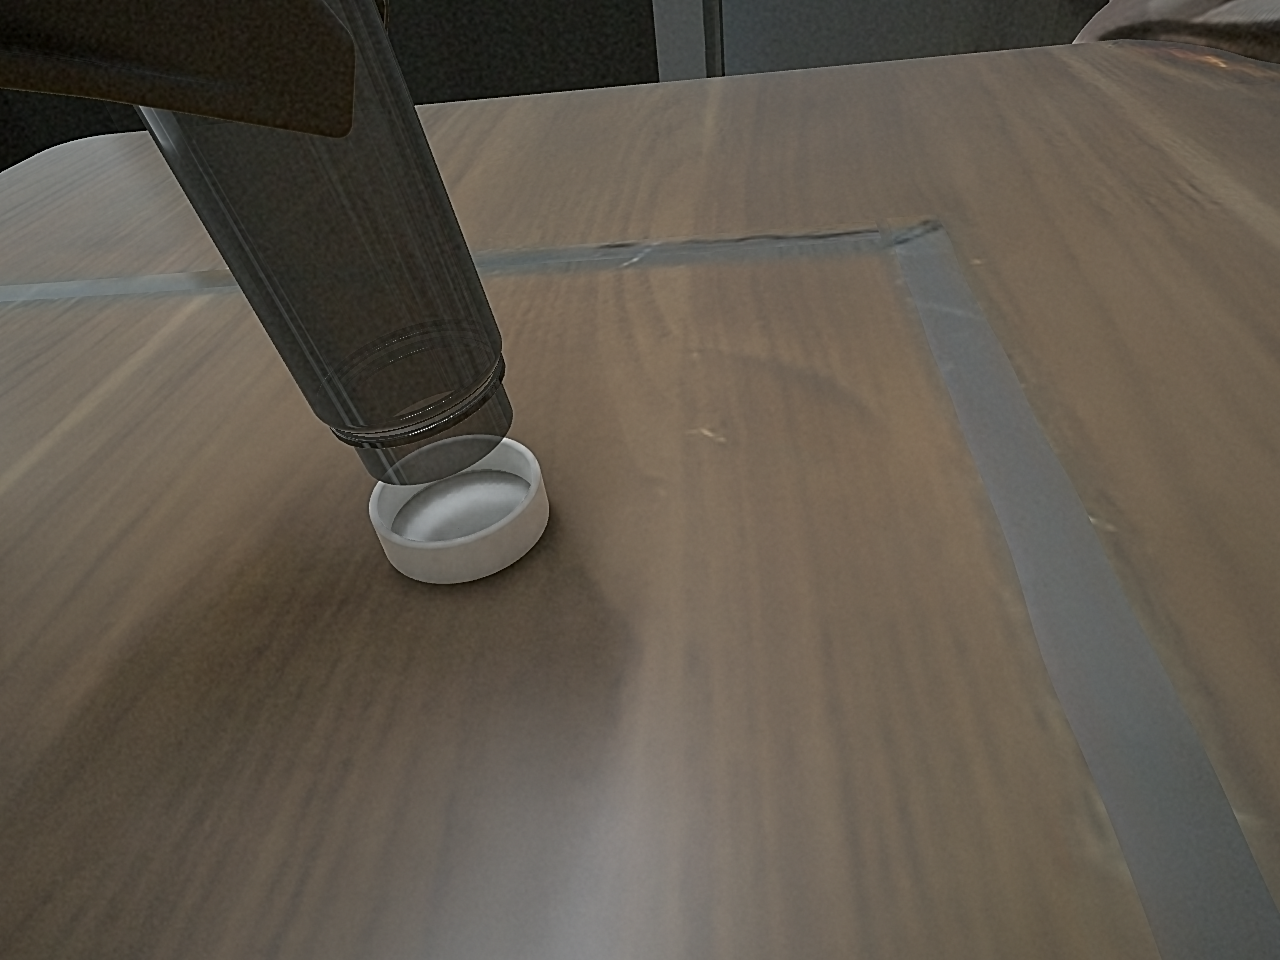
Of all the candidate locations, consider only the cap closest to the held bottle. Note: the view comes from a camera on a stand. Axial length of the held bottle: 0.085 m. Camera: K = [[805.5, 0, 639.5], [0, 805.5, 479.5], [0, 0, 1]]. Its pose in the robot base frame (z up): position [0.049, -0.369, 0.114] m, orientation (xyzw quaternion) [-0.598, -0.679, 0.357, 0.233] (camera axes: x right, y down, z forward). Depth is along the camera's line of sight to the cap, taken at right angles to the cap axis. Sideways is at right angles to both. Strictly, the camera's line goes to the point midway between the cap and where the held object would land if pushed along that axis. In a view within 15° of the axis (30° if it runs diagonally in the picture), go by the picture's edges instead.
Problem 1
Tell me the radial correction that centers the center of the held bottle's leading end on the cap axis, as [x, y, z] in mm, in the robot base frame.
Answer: [0.0, -0.3, 0.0]
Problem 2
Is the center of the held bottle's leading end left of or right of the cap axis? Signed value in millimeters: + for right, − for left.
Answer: 0.2
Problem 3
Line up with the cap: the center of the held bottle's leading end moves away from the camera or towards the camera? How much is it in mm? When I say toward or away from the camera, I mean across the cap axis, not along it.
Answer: away, 0.2 mm
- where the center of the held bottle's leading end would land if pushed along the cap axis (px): (456, 485)
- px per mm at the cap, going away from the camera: 2.9
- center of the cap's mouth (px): (454, 485)
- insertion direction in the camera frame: [0.11, 0.76, 0.64]
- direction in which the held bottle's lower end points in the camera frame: [0.22, 0.75, 0.63]
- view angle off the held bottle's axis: 59 degrees
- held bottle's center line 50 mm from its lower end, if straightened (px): (352, 177)
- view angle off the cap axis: 53 degrees
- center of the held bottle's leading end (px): (438, 433)
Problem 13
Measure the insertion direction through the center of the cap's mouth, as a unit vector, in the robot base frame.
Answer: [0.00, 0.00, -1.00]
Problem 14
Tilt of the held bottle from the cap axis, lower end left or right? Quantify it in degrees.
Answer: right, 6 degrees
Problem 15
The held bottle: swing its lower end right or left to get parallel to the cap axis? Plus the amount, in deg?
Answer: left, 6 degrees
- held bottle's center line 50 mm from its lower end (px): (319, 183)
